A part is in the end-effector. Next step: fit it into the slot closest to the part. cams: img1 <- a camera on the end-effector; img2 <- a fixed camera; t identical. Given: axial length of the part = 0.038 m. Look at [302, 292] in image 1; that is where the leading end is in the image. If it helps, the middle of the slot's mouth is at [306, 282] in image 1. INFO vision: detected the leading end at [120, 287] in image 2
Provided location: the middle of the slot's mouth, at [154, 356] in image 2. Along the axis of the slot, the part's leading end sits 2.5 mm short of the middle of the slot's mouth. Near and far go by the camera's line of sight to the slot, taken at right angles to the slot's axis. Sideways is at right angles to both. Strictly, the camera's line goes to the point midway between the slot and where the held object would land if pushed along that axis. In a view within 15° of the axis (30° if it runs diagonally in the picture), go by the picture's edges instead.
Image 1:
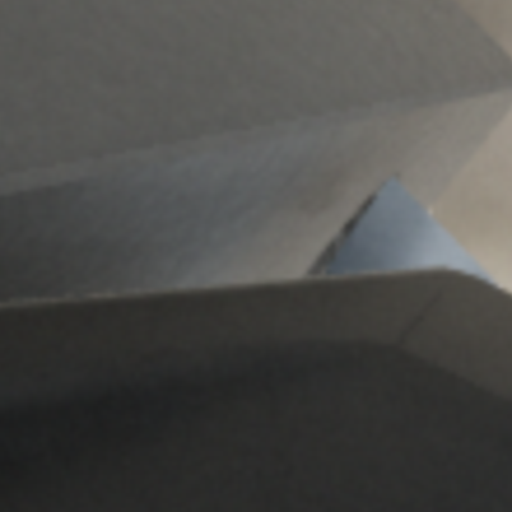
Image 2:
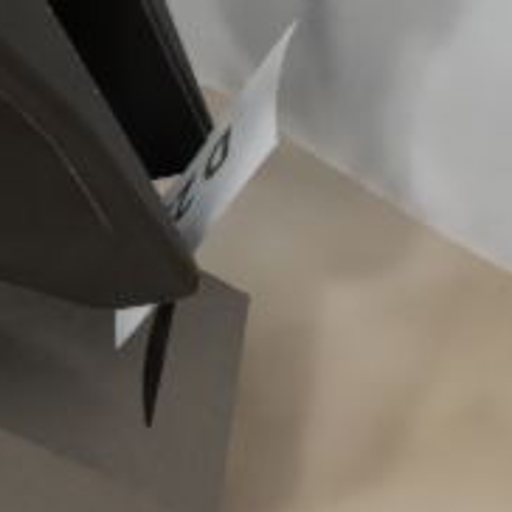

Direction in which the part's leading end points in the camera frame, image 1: [-0.63, -0.72, 0.29]
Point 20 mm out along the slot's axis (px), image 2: [253, 272]
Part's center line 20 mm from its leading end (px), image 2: [198, 183]
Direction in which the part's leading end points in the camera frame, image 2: [-0.52, 0.42, 0.75]
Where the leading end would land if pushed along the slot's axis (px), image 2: [109, 298]
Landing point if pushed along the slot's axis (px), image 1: [273, 259]

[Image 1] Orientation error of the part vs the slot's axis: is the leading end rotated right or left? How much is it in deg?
3° right

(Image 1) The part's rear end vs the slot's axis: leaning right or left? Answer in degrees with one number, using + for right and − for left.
-3

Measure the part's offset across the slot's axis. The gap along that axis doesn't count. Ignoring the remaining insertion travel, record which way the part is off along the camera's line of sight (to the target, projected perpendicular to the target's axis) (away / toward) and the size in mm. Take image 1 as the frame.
Toward, 8 mm

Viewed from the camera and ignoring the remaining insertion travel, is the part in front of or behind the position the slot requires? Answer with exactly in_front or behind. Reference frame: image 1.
in_front

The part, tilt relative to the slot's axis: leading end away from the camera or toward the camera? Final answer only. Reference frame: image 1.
Away

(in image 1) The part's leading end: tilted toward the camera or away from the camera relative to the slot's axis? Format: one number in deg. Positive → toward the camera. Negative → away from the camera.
-6
